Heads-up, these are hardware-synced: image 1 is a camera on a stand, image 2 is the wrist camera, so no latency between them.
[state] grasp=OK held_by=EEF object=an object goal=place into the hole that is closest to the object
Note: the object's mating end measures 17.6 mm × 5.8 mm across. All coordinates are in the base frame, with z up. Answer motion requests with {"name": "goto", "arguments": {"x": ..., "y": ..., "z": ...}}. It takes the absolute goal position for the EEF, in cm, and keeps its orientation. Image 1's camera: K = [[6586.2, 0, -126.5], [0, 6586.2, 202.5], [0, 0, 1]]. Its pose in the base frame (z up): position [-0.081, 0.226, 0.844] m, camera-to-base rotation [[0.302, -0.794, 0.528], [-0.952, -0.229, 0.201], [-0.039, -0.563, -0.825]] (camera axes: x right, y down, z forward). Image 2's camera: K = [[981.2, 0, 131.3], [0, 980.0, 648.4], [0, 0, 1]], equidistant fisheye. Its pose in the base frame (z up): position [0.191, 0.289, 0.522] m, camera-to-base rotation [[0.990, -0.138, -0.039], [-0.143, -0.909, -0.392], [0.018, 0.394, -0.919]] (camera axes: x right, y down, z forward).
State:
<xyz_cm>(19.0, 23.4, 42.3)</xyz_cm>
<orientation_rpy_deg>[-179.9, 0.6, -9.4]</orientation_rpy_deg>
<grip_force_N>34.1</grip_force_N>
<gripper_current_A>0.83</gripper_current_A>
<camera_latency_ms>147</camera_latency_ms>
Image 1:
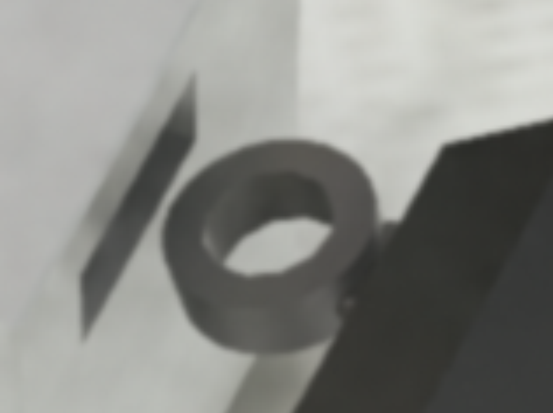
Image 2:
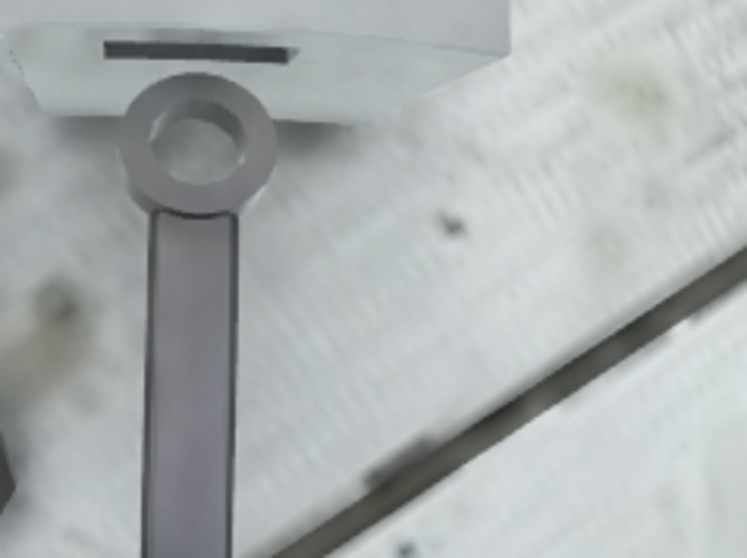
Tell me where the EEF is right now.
(19.0, 23.4, 42.3)
